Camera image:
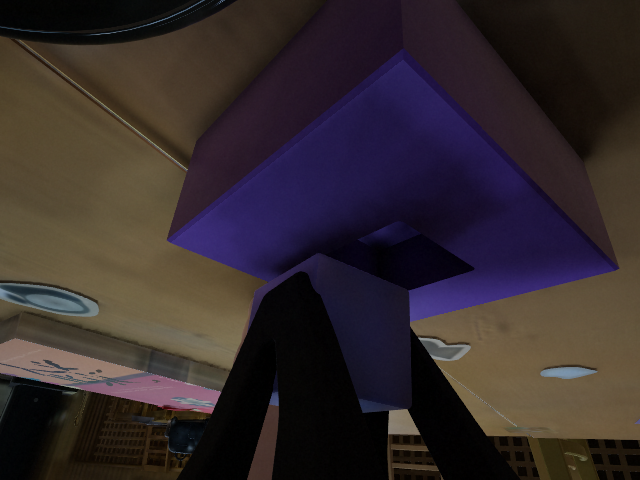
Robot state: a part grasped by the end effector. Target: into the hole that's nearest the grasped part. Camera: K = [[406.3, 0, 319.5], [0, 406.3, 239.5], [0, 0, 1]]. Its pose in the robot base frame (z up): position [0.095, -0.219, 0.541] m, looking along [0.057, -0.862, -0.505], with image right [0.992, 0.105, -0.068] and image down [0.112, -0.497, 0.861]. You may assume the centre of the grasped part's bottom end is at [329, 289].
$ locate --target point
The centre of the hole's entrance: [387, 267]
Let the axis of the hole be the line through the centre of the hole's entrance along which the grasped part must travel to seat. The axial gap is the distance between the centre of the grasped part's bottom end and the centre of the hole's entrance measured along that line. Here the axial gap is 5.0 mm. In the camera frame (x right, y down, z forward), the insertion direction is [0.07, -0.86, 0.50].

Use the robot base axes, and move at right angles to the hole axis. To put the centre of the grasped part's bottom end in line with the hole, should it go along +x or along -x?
+x
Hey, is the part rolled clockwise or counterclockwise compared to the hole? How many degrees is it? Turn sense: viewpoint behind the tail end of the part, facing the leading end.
Counterclockwise, 6.4°
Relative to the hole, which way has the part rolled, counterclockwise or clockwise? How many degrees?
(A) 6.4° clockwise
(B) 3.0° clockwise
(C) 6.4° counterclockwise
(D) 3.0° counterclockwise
C
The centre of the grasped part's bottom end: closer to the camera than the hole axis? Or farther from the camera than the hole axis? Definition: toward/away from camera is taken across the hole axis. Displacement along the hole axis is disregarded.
Farther
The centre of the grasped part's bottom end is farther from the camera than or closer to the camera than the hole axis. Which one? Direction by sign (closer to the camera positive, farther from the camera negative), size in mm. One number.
-3.4
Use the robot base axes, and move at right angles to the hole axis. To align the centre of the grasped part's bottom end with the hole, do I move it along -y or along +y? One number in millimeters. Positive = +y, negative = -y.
5.9
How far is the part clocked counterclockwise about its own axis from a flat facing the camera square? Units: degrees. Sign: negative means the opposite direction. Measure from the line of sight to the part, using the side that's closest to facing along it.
-34.7
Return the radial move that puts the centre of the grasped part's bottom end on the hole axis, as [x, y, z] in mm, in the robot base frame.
[13.8, 5.9, 0.0]
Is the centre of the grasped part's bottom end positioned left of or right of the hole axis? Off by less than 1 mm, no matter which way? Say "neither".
Left
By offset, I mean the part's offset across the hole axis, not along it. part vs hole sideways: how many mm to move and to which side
14.6 mm, right
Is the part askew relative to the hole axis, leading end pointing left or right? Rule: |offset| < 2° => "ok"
ok
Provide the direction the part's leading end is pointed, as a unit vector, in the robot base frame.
[0.02, 0.00, -1.00]
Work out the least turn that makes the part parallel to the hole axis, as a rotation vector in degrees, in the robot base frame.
[0, 1, 0]
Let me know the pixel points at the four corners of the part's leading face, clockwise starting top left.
[253, 288], [318, 249], [411, 289], [337, 316]
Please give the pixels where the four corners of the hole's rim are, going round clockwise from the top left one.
[302, 265], [400, 219], [476, 269], [379, 299]
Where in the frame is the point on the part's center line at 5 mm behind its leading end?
[327, 307]
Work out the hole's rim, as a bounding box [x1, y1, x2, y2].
[302, 219, 476, 299]
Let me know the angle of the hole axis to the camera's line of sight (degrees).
63.2°
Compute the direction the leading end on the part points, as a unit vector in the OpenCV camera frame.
[0.09, -0.86, 0.50]
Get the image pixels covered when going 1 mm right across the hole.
4.0
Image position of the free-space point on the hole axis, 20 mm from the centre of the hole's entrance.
[389, 346]
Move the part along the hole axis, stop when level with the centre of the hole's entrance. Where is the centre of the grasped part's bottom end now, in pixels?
[330, 271]
